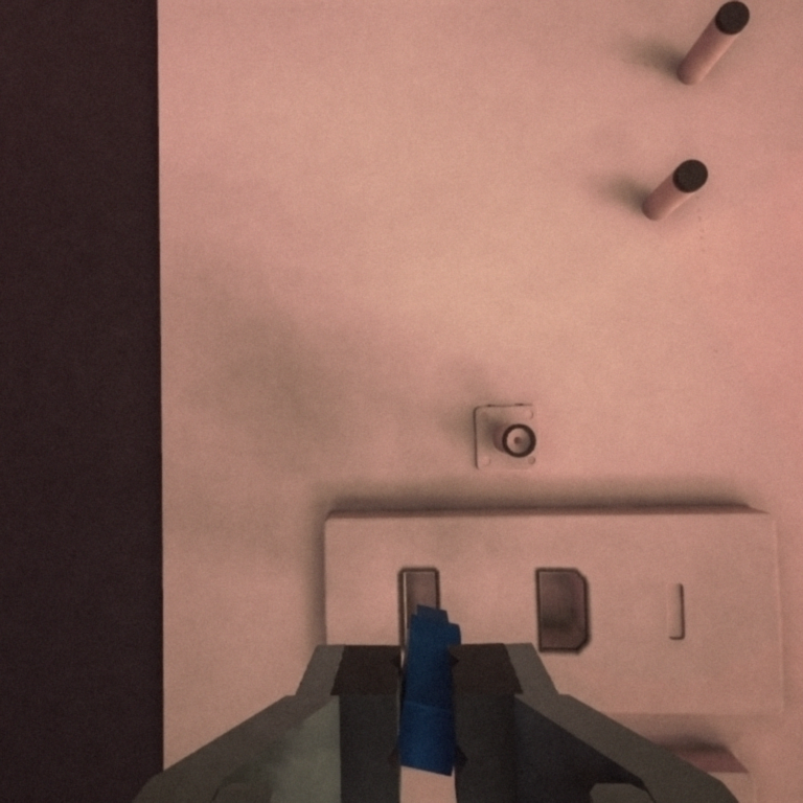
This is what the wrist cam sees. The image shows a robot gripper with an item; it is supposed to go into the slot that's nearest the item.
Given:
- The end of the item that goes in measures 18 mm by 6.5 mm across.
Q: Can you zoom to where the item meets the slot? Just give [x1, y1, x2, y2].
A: [280, 410, 620, 750]
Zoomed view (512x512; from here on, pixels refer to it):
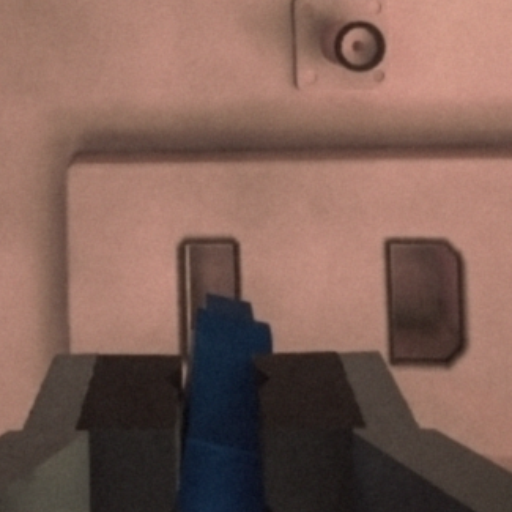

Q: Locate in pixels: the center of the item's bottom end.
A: (218,362)

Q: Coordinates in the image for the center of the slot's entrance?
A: (210,302)

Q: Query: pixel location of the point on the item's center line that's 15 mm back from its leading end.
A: (220,428)

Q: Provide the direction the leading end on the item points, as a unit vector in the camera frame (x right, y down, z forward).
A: [0.03, 0.04, 1.00]

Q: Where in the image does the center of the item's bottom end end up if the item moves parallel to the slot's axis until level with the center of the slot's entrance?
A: (218,283)

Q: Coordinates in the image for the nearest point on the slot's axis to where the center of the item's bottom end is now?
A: (208,385)

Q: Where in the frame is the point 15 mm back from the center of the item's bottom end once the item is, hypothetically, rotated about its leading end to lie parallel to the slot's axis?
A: (217,429)

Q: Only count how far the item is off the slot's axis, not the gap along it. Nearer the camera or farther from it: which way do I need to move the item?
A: Farther from it.

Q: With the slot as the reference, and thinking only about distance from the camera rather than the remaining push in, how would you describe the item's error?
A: Closer to the camera than the target

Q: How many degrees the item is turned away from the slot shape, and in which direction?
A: 11° clockwise

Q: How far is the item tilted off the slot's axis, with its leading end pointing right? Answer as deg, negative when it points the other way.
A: -1

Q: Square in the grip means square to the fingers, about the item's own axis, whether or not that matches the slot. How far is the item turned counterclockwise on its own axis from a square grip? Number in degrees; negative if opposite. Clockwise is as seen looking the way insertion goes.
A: -11

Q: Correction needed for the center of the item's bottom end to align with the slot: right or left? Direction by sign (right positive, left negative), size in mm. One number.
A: -1

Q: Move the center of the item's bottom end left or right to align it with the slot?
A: Left
